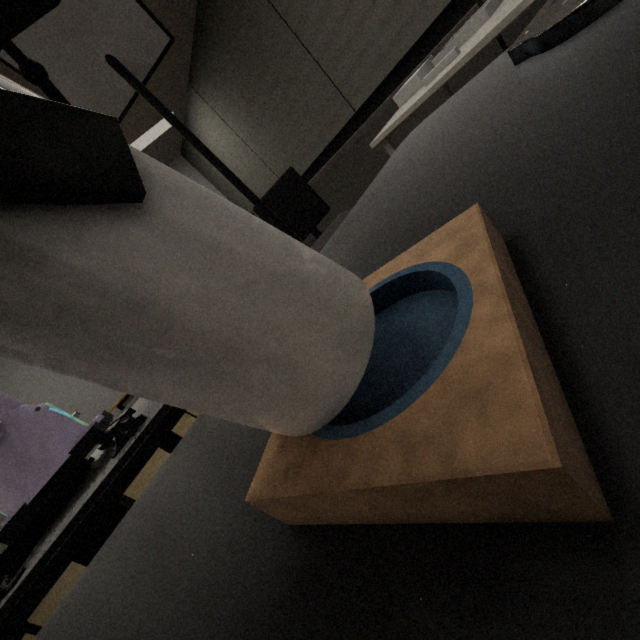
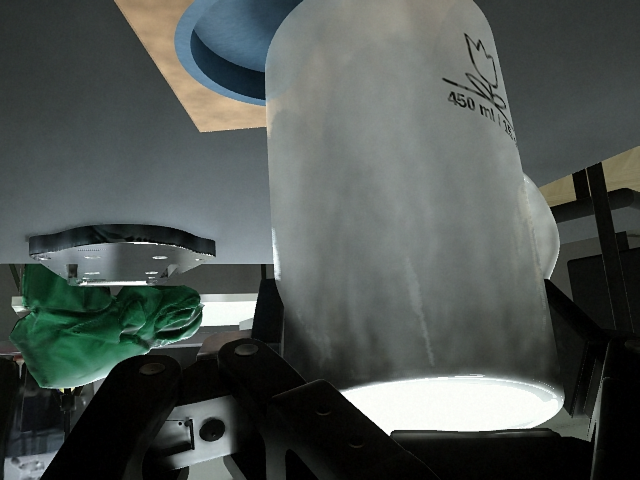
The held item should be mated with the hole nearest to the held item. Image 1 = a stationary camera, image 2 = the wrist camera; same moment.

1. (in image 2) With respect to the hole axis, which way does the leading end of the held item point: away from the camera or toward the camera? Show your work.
If it were straight, the held item would be seen about 62° from end-on
It's seen about 41° from end-on
Its rear end leans 62 - 41 = 21° toward the camera, so its leading end points away from the camera
So: Away
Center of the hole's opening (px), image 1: (369, 340)
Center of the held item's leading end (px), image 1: (308, 347)
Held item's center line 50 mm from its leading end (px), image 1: (215, 308)
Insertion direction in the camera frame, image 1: [0.71, 0.63, 0.33]
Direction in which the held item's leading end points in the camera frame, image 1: [0.74, 0.37, 0.57]
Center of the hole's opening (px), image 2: (304, 50)
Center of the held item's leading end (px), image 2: (378, 74)
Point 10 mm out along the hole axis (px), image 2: (306, 74)
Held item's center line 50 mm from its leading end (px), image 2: (391, 178)
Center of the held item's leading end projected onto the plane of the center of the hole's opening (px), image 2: (374, 40)
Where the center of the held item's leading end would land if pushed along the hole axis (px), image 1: (329, 364)
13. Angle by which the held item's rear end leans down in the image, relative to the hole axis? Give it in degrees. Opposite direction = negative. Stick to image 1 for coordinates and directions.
13
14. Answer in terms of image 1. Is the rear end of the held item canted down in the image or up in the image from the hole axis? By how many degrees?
Down, 13 deg
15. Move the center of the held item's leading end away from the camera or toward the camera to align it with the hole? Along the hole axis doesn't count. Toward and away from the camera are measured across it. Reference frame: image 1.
Toward
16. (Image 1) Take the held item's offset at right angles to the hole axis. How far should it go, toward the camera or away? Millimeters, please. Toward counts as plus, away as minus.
+15.9 mm
